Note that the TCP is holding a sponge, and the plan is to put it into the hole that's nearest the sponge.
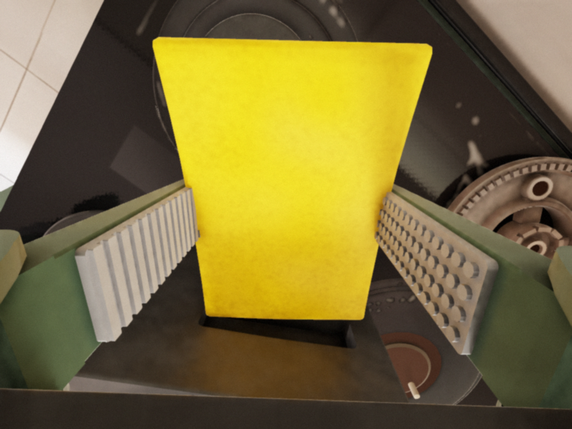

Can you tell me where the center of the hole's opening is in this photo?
[279, 323]
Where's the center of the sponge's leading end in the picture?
[285, 304]
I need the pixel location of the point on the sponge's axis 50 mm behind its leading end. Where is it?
[287, 226]
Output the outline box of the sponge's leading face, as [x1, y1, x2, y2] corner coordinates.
[205, 289, 364, 322]
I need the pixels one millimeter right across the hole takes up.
1.9
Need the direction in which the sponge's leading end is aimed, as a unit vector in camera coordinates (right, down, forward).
[-0.02, 0.86, 0.50]
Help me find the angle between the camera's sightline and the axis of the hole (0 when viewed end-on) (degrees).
49.6 degrees
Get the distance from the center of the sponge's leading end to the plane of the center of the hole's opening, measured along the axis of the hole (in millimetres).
10.0 mm
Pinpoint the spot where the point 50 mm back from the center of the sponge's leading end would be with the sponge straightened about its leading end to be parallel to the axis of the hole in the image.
[302, 218]
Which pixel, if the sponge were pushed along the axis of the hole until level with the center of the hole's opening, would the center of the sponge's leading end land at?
[281, 320]
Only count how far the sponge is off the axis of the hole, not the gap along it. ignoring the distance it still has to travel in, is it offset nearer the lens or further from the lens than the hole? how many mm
further from the lens, 2.9 mm
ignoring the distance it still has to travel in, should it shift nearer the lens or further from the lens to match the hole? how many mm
nearer the lens, 2.9 mm
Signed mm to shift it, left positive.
1.2 mm
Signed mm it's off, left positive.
-1.2 mm
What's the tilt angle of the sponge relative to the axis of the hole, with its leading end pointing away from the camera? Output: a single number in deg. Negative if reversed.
12.9
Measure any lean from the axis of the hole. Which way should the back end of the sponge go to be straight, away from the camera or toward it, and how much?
Away from the camera, 12.9 degrees.
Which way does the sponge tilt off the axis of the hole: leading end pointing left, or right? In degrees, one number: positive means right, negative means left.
7.0
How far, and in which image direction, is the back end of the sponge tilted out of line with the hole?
7.0° to the left
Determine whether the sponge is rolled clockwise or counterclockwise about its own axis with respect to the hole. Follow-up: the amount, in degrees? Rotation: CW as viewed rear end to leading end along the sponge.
Counterclockwise, 1.3 degrees
